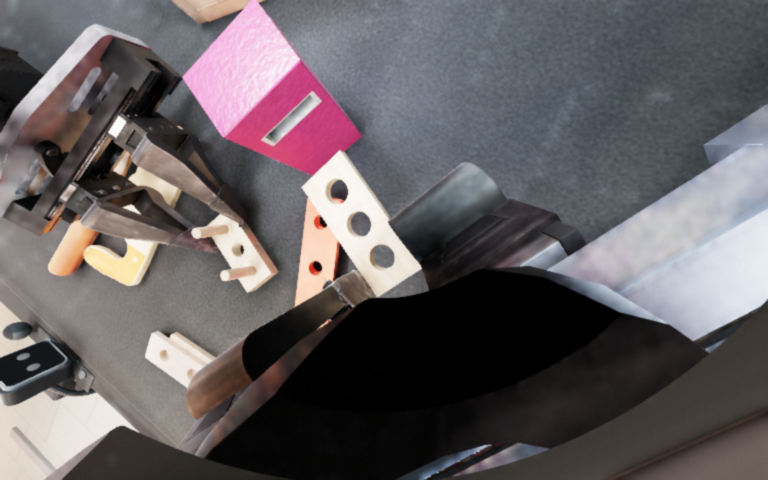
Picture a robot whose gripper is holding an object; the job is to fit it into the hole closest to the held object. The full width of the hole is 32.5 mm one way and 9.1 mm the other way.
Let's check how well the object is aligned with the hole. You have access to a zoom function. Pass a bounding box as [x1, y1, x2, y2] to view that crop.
[170, 0, 500, 330]
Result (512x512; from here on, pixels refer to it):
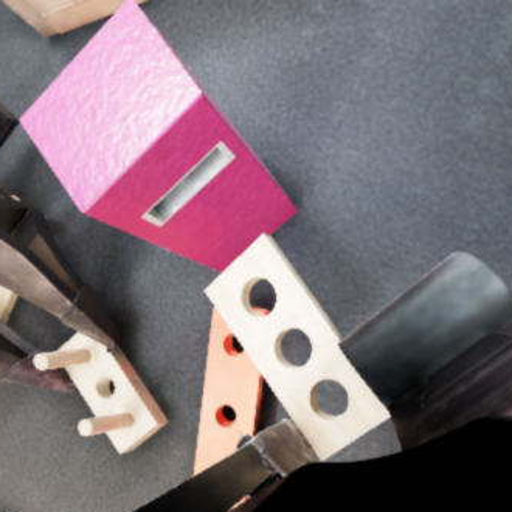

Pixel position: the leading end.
(236,263)

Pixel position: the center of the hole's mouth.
(188,186)

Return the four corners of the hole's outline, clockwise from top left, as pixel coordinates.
(147,213), (216,147), (229,160), (163,222)

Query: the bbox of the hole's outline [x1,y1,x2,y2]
[147, 147, 229, 222]

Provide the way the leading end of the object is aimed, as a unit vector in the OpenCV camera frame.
[-0.57, -0.82, 0.06]

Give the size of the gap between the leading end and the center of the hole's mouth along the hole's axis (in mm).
34

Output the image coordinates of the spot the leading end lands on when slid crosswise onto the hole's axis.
(243,263)

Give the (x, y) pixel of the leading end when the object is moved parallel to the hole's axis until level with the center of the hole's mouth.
(180,184)

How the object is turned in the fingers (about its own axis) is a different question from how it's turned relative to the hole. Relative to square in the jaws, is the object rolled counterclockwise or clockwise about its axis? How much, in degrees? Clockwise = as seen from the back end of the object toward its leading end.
8° counterclockwise

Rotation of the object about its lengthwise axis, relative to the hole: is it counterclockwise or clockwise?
Counterclockwise

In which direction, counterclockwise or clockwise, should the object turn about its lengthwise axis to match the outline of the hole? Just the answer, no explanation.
Clockwise

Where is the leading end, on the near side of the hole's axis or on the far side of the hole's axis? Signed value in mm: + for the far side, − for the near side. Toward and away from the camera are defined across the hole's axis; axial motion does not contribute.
-3

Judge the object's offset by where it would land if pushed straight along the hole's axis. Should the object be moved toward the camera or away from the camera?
away from the camera

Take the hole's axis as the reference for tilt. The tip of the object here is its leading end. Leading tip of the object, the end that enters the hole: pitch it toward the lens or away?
Away

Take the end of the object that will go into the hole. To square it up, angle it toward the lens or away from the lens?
Away from the lens
